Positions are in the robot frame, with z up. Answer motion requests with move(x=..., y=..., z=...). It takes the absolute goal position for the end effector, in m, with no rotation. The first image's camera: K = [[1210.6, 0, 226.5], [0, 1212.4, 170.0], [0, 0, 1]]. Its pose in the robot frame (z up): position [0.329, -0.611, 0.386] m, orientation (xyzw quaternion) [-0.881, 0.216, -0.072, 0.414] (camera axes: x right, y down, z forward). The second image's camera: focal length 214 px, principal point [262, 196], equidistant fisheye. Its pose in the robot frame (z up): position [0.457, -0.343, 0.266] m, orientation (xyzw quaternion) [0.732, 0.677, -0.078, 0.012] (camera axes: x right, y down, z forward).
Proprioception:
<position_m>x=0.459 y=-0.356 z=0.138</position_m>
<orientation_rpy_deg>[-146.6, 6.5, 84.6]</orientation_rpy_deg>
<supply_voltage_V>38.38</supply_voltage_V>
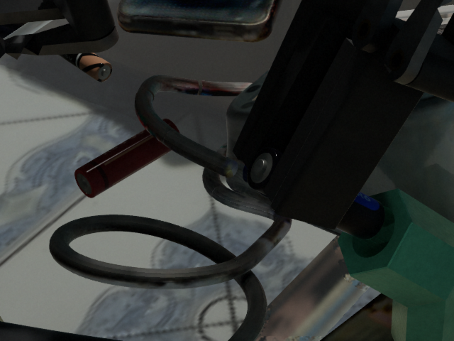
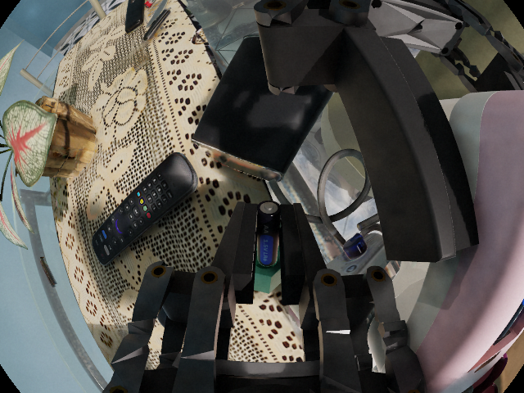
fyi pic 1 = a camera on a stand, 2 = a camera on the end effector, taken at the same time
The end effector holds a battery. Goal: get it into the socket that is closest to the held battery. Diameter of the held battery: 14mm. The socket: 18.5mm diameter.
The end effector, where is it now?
x=0.459 y=-0.356 z=0.138

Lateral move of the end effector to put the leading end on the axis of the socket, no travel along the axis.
move(x=0.457, y=-0.357, z=0.137)

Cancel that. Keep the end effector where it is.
move(x=0.459, y=-0.356, z=0.138)
